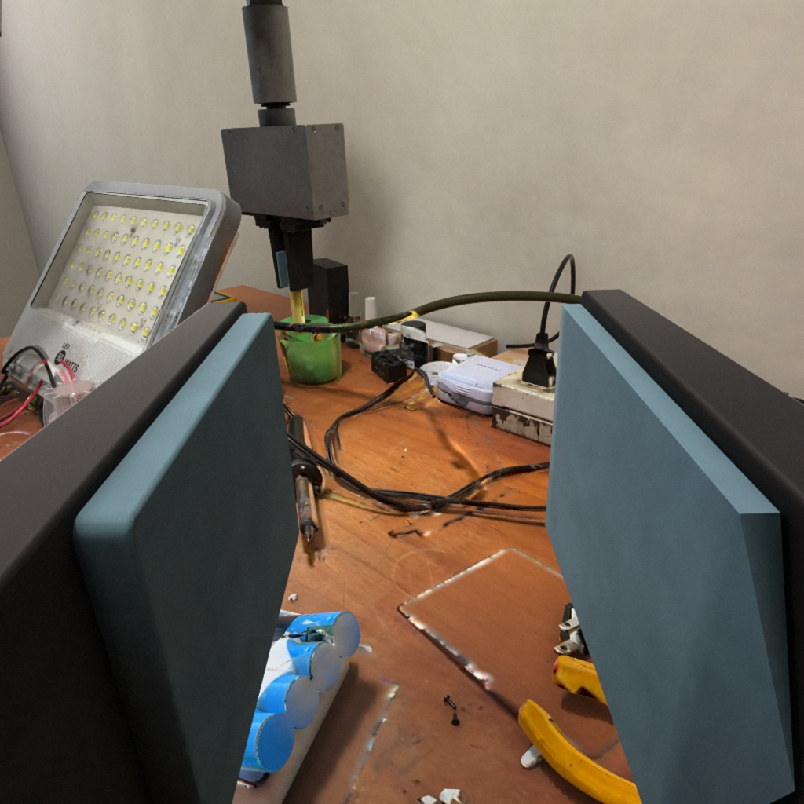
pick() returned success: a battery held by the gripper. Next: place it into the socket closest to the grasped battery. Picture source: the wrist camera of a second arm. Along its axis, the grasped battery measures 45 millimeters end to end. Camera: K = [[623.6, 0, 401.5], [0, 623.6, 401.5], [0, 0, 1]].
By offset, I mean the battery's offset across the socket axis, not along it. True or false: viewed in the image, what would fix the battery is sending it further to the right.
True
